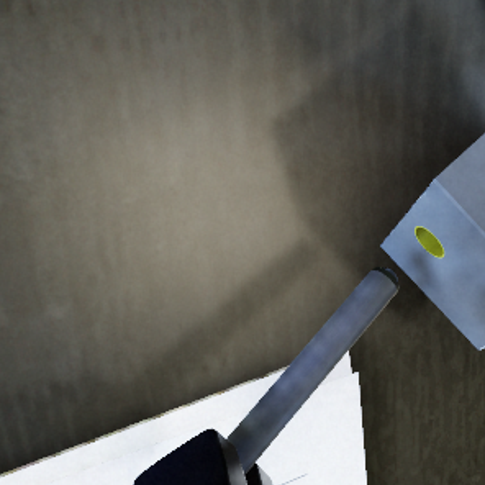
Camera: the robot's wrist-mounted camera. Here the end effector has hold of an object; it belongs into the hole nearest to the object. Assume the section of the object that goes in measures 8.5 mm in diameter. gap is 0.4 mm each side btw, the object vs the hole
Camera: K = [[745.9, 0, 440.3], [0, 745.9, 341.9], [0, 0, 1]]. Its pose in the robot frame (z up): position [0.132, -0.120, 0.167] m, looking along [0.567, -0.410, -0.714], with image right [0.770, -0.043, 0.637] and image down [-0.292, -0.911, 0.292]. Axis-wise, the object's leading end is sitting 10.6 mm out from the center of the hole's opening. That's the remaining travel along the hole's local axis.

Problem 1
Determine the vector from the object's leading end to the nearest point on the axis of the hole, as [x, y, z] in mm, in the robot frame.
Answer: [-1.1, 2.2, 5.4]

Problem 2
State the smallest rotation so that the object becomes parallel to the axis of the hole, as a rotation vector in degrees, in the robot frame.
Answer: [4, -7, -2]

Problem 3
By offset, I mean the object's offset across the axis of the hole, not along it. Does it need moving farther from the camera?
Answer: No.

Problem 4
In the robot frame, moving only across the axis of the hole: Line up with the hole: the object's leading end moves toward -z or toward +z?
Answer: +z

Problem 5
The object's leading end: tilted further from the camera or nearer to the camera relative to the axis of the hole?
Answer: Further

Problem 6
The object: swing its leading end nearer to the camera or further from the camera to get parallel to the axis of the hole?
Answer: Nearer
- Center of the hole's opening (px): (429, 242)
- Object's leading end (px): (391, 272)
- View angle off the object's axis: 65°
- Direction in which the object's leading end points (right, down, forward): [0.56, -0.73, 0.39]
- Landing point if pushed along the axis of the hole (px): (420, 245)
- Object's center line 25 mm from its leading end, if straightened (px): (320, 338)
